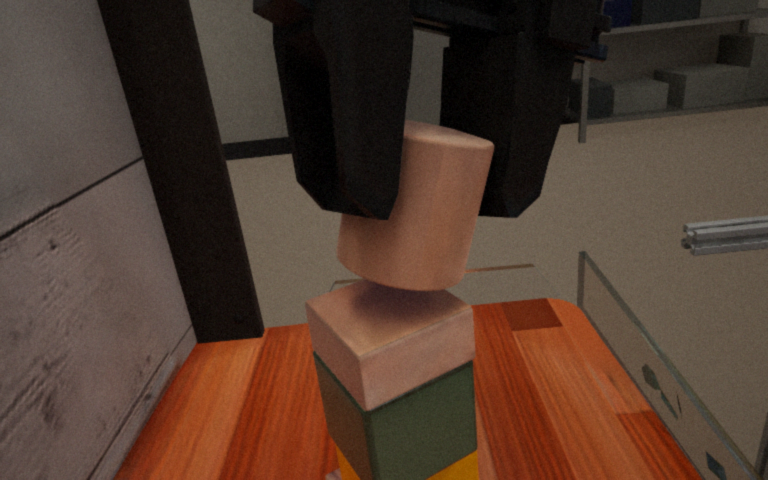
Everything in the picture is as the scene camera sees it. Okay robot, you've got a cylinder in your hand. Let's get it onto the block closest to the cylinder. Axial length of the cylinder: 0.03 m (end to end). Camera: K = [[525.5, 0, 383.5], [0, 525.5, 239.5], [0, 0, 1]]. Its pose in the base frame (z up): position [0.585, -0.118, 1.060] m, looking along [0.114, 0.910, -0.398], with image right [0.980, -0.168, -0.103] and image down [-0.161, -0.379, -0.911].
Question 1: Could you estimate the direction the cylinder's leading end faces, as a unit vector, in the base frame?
[-0.28, -0.03, -0.96]
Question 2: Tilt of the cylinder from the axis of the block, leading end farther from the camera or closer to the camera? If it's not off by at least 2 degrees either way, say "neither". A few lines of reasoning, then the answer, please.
If it were straight, the cylinder would be seen about 64° from end-on
It's seen about 69° from end-on
Its top leans 69 - 64 = 5° farther from the camera, so its leading end points closer to the camera
So: closer
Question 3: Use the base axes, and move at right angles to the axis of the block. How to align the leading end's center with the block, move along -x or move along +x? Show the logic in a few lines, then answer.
Move right ≈ -4.4 mm, along [0.99, -0.13, 0.00]
Move farther from the camera ≈ 0.4 mm, along [0.13, 0.99, 0.00]
x: -4.4 × 0.99 + 0.4 × 0.13 = -4.3 mm
So: -x
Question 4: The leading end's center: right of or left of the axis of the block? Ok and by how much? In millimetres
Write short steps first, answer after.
Leading end at (399, 263), block at (384, 302)
Gap along the axis ≈ 10.0 mm
Pushed straight on, it lands at (403, 301)
Its miss has a component of 18.7 px right
Scale that way ≈ 4.28 px/mm
Offset = 18.7 / 4.28 = 4.4 mm
So: right, 4.4 mm
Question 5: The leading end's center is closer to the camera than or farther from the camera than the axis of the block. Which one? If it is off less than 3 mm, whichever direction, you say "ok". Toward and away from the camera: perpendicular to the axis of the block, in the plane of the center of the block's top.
ok
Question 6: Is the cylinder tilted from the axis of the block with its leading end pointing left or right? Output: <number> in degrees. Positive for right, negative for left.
-16
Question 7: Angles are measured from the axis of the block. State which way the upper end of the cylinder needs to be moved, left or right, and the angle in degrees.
Left, 16 degrees
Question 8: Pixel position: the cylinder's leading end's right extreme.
(462, 272)
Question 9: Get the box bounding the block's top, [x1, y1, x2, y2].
[302, 262, 475, 356]
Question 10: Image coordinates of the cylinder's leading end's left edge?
(335, 253)
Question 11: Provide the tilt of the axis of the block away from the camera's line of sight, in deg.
60 degrees
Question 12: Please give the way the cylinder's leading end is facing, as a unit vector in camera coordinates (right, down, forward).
[-0.17, 0.93, 0.33]
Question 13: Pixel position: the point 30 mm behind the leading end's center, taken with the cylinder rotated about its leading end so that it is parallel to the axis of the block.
(385, 130)
